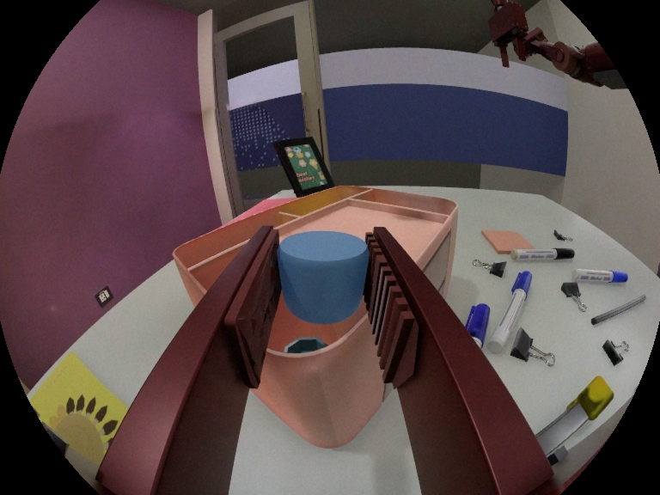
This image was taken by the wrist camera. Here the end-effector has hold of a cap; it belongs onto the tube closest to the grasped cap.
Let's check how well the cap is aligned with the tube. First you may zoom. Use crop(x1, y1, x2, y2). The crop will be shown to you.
crop(240, 220, 460, 440)
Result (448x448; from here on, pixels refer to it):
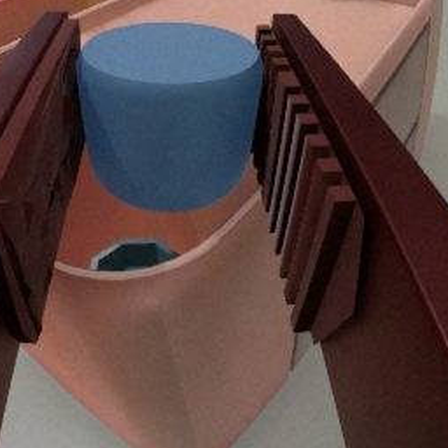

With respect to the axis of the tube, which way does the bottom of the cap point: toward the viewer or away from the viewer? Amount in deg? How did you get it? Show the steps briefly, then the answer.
Bottom at [169, 166]
20 mm back along its center line: [170, 53]
If it were straight, that would be at [154, 59]
The difference has a component of 4.1 px away from the viewer
At about 3.02 px/mm, that's 4.1 / 3.02 = 1.4 mm
Its rear end leans asin(1.4 / 20) = 4° that way, so its bottom points toward the viewer
Answer: 4° toward

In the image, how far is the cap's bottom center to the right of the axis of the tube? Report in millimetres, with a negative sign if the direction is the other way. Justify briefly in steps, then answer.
Bottom at [169, 166], tube at [135, 273]
Gap along the axis ≈ 26.9 mm
Pushed straight on, it lands at [183, 267]
Its miss has a component of 48.2 px to the right
Scale that way ≈ 4.97 px/mm
Offset = 48.2 / 4.97 = 9.7 mm
Answer: +9.7

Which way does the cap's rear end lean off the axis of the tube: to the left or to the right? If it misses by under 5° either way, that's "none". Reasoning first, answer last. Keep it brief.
Bottom at [169, 166]
20 mm back along its center line: [170, 53]
If it were straight, that would be at [154, 59]
The difference has a component of 17.0 px to the right
At about 6.82 px/mm, that's 17.0 / 6.82 = 2.5 mm
Its rear end leans asin(2.5 / 20) = 7° that way, so its bottom points to the left
Answer: Right

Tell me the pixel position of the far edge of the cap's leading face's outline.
[158, 129]

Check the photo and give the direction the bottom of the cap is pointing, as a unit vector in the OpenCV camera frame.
[-0.02, 0.93, 0.35]

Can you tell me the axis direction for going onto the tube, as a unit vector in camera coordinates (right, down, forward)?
[0.09, 0.90, 0.44]

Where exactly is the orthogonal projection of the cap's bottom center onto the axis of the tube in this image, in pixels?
[111, 174]
